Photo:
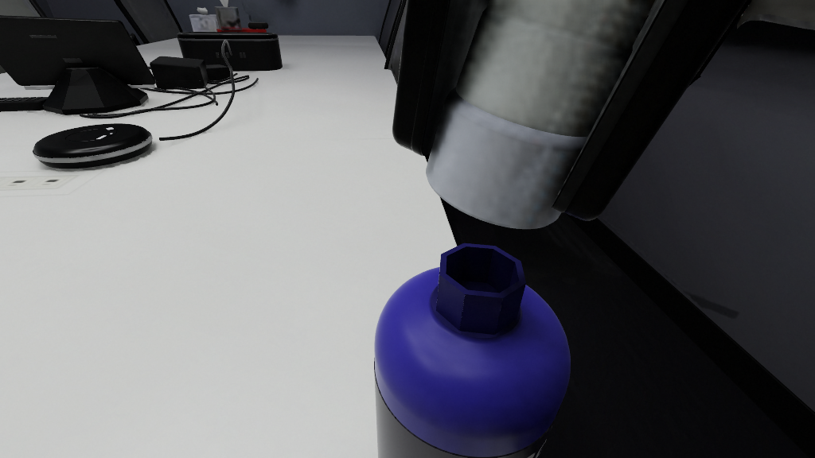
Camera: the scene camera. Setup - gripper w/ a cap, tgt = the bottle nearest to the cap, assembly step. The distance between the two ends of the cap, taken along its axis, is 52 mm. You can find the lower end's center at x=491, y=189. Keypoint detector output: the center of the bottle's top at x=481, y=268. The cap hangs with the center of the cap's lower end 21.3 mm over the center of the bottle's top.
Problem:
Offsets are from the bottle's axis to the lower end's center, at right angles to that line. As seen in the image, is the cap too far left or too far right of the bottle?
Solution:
Too far left

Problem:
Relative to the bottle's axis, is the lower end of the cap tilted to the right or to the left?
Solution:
left

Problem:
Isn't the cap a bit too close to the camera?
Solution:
Yes

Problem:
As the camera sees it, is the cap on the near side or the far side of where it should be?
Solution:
the near side
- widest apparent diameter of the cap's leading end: 140 px
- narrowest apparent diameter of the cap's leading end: 58 px
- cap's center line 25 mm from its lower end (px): x=551, y=39
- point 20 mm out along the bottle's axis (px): x=495, y=187
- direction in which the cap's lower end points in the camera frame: [-0.21, 0.80, 0.56]
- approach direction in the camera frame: [-0.02, 0.84, 0.54]
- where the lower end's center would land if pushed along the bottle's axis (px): x=476, y=278
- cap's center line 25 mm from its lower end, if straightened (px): x=516, y=34
